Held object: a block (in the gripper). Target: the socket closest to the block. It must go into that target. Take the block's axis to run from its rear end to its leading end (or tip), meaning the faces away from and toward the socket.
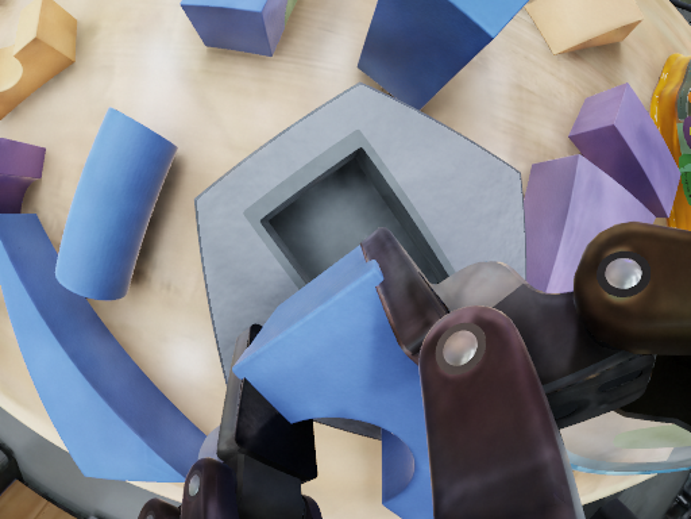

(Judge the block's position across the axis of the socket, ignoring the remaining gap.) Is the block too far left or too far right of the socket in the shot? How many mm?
Right, 4.0 mm

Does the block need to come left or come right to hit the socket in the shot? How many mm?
Left, 4.0 mm

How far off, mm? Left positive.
-4.0 mm

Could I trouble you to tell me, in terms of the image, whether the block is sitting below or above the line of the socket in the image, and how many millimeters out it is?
Below, 25.6 mm

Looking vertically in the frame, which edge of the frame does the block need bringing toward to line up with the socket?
The top edge

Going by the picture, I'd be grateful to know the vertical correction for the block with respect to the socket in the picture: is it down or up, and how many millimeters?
Up, 25.6 mm

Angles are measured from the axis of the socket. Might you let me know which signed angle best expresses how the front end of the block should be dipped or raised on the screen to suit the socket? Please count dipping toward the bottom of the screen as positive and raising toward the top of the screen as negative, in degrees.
+6°

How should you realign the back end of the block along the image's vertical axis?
Tilt it up

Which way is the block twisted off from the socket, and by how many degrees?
Counterclockwise, 2°

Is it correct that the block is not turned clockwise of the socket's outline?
Yes

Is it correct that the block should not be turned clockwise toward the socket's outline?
No

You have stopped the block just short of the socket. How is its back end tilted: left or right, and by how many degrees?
Left, 10°

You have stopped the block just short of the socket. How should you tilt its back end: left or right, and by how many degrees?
Right, 10°
